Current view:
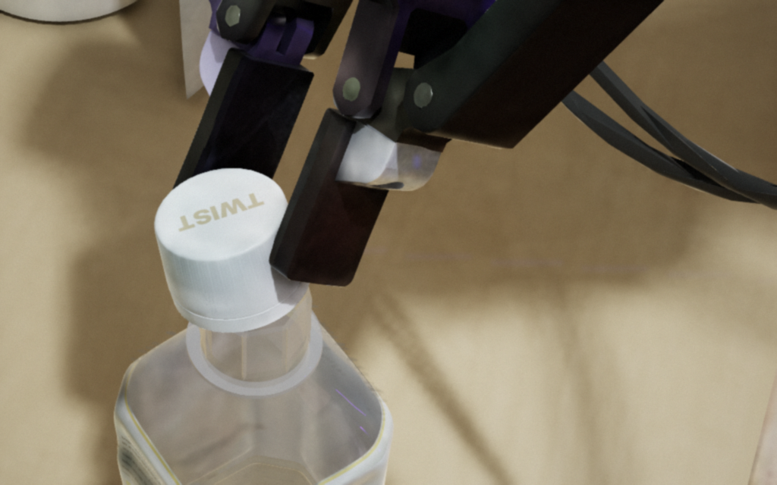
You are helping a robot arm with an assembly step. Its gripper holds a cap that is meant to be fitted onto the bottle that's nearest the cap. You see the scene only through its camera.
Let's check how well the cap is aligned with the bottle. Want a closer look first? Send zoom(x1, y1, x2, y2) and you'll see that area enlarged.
zoom(110, 150, 360, 400)
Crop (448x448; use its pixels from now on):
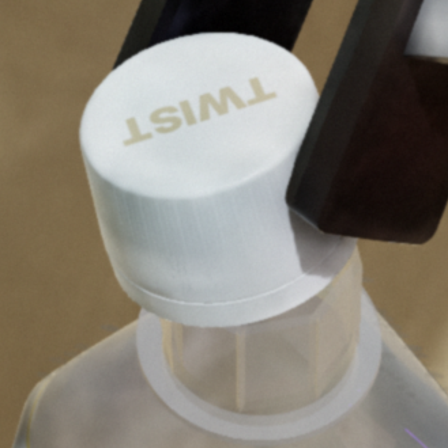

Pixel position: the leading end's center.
(235, 233)

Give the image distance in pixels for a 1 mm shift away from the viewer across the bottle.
6.4

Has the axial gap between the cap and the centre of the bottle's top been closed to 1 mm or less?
No

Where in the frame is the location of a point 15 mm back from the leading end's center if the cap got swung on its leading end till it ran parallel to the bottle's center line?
(235, 163)

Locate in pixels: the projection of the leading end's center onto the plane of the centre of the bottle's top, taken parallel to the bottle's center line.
(235, 275)

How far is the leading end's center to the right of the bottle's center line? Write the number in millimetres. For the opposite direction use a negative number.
-3.0

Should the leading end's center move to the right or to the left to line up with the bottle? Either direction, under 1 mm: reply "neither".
Right

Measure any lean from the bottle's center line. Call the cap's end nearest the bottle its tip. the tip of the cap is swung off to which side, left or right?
right

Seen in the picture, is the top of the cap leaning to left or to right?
left

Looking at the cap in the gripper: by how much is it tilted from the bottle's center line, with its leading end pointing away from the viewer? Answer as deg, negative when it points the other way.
-10

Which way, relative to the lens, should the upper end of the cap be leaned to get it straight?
Toward the lens

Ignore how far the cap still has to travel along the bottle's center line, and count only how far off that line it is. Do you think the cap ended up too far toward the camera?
Yes

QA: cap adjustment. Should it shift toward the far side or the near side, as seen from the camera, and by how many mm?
Far side, 3.8 mm
